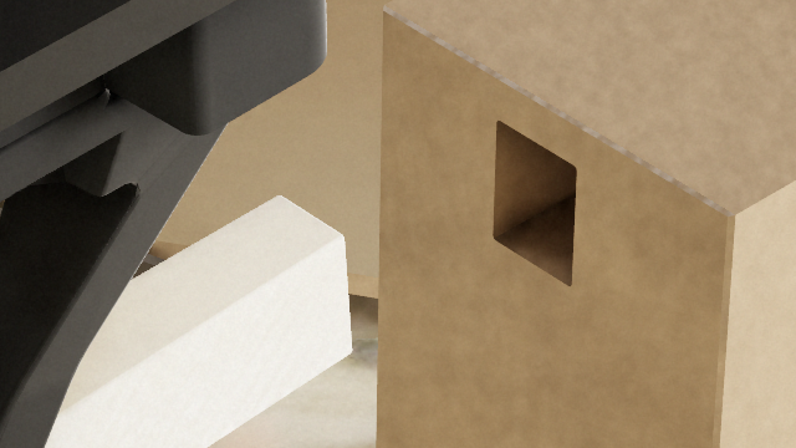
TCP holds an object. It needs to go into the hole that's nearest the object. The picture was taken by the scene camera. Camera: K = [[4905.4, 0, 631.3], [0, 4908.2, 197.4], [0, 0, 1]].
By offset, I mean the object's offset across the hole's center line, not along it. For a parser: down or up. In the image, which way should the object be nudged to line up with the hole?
down
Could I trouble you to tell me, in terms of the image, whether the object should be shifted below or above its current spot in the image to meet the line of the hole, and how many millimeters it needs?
Below, 5 mm
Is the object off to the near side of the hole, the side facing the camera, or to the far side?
near
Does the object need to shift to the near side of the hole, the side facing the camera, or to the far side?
far
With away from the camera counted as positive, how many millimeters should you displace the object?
2 mm
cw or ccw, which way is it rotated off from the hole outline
ccw
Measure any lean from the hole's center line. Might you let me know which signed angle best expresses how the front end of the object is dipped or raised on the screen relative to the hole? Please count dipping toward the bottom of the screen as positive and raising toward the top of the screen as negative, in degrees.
-2.0°
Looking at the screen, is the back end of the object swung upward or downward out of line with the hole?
downward
